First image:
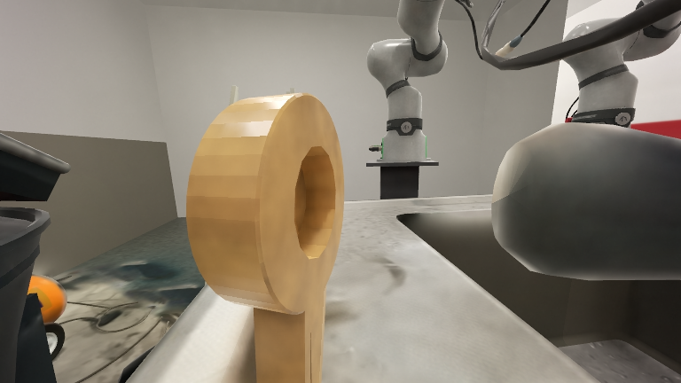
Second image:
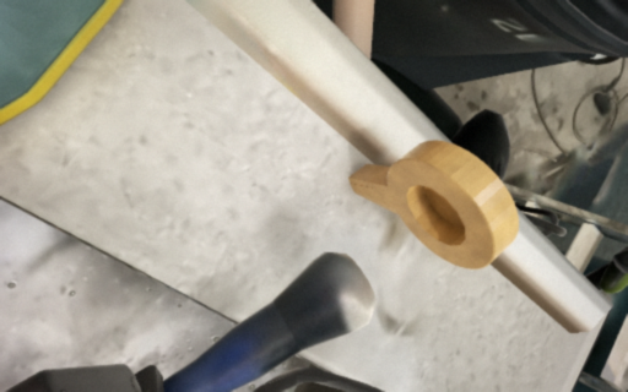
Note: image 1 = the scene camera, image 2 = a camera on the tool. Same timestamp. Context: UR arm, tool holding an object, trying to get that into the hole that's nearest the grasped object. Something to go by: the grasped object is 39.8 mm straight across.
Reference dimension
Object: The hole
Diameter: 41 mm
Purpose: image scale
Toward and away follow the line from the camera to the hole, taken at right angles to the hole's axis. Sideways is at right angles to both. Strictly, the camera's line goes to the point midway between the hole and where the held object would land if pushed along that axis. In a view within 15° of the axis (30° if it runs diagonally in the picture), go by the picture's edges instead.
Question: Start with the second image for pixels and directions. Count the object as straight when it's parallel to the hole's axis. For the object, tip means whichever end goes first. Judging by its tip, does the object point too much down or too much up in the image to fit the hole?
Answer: down
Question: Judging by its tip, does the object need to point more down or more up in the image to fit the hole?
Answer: up
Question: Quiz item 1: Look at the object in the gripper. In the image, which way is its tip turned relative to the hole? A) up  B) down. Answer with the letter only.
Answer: B
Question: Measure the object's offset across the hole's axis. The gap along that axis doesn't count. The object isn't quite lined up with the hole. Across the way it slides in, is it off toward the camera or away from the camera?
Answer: toward
